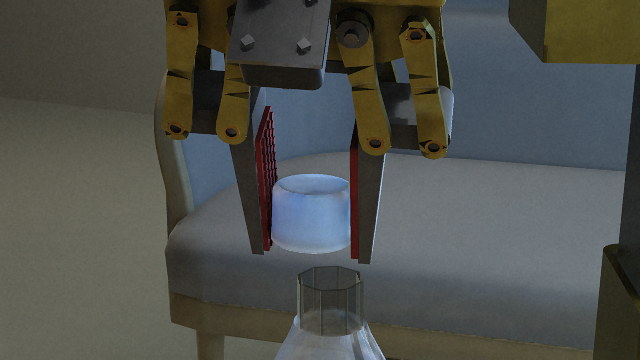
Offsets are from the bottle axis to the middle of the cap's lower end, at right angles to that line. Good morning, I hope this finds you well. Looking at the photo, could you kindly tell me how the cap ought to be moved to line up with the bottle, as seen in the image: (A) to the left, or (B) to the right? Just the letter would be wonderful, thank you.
B
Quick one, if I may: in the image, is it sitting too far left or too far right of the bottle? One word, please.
left
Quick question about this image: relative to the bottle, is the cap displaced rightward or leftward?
It's displaced leftward.
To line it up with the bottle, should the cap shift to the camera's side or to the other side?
the camera's side
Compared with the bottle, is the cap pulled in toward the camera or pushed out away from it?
Pushed out
